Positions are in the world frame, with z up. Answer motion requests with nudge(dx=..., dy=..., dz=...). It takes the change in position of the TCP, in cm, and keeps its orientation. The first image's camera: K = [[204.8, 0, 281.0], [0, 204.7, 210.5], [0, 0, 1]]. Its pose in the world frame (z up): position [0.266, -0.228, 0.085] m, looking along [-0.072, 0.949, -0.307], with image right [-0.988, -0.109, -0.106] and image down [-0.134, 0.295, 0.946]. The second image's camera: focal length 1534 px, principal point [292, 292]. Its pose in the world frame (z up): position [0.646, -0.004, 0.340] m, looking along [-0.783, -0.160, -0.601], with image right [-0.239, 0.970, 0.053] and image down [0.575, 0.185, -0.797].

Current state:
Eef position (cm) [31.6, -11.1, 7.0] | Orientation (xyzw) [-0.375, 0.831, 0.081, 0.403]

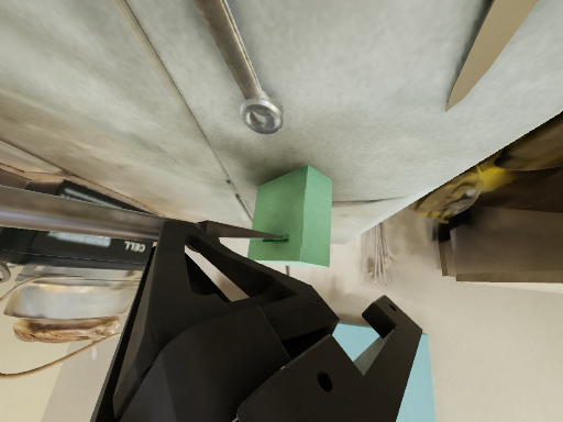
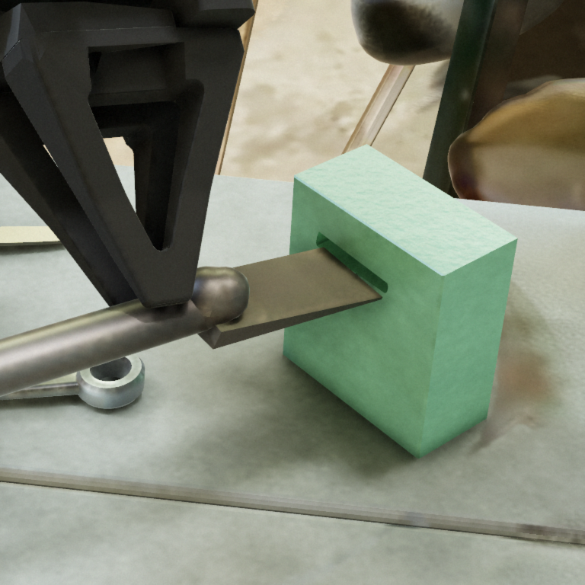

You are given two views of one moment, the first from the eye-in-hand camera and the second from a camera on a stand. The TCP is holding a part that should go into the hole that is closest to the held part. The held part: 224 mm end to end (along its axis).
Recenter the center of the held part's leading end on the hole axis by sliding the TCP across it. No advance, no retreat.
nudge(dx=-0.2, dy=-0.3, dz=0.0)
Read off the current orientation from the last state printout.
[-0.375, 0.831, 0.081, 0.403]
